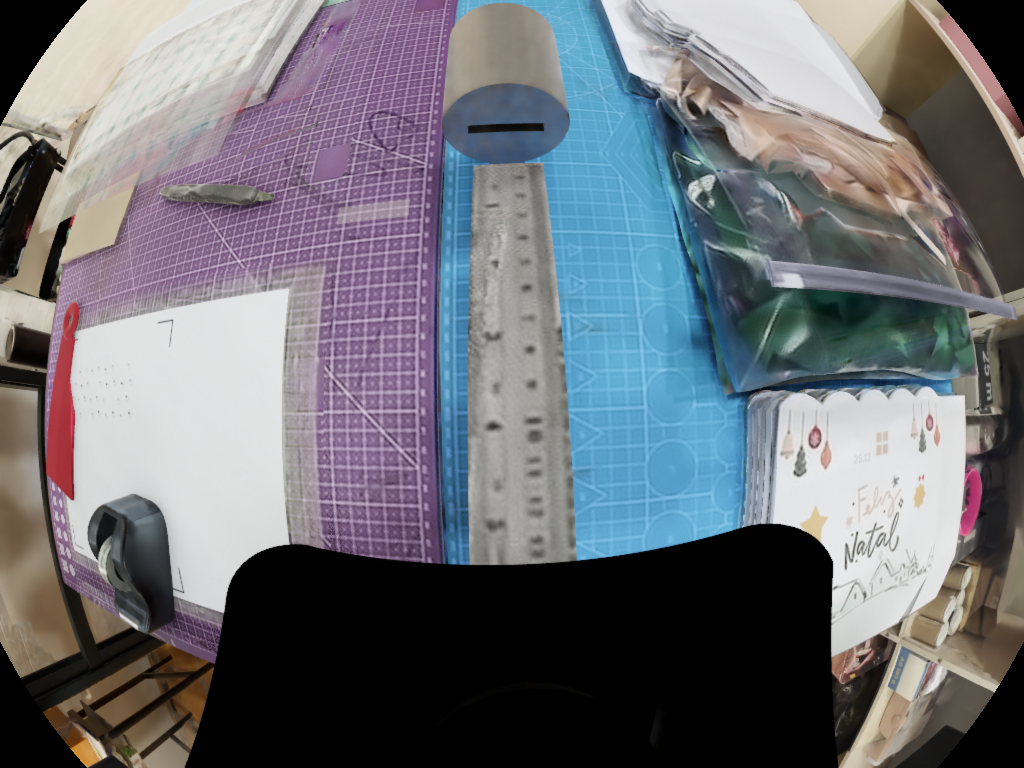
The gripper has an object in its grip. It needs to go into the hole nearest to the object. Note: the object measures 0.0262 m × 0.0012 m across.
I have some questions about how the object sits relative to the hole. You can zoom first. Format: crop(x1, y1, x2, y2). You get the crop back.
crop(280, 70, 650, 440)
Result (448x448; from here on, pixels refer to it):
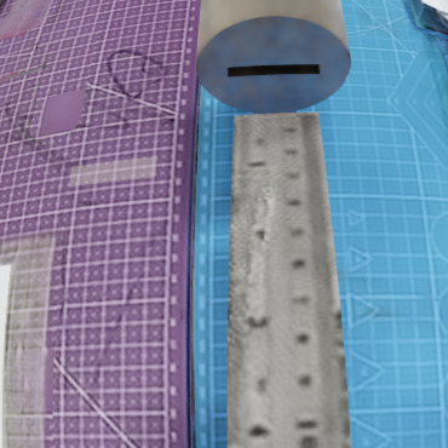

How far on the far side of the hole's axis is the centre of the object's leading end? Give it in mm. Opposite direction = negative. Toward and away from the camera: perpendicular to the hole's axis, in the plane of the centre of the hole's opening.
+4

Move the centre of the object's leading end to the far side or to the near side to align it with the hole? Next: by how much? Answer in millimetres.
Near side, 4 mm

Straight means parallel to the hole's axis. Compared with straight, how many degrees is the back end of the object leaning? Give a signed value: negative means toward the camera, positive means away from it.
-13.2°

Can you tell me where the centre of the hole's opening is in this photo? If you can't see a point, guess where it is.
[273, 69]

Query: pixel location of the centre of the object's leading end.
[276, 114]

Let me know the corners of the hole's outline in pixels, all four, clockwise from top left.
[226, 67], [320, 64], [319, 74], [227, 76]

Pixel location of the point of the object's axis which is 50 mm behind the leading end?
[281, 239]

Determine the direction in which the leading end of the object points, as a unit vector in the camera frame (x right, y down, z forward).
[-0.03, -0.95, 0.32]

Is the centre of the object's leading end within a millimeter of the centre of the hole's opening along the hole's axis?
No

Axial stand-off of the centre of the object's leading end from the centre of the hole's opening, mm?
16 mm

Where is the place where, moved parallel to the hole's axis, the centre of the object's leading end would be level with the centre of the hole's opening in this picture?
[274, 77]
